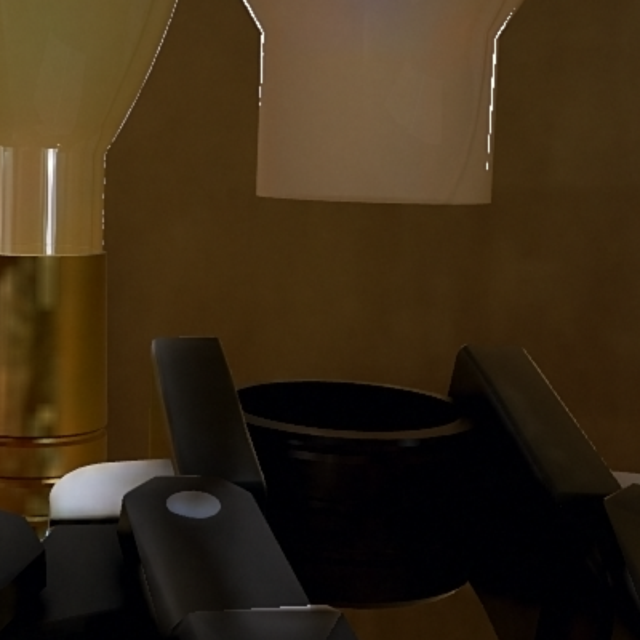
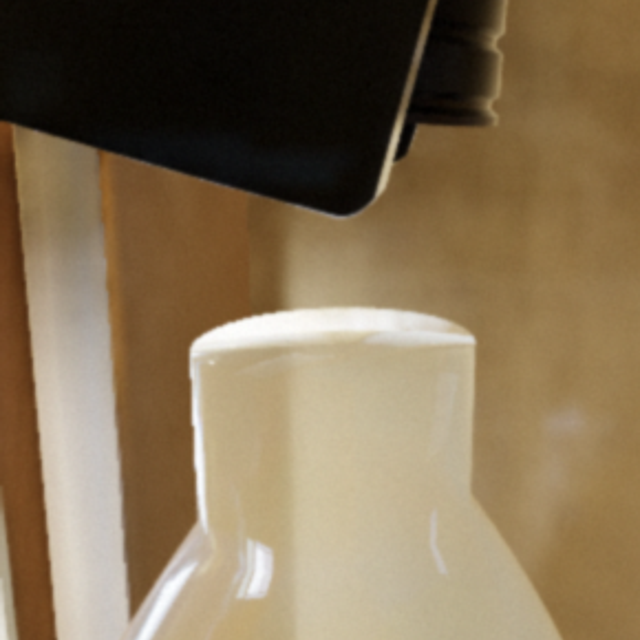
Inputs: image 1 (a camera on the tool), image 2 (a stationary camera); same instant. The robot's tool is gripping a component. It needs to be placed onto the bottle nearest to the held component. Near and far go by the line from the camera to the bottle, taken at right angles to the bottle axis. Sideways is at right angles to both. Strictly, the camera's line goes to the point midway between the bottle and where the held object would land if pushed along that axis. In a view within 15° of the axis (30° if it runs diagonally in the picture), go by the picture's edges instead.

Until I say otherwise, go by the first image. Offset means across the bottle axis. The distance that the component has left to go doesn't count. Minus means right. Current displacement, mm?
2.1 mm
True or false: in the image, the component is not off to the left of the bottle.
False
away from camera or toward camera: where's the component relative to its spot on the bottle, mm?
toward camera, 1.6 mm
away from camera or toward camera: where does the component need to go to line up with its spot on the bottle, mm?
away from camera, 1.6 mm
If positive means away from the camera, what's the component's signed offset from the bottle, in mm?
-1.6 mm
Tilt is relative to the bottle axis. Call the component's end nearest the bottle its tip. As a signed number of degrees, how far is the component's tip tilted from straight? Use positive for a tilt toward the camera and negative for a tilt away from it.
+2°
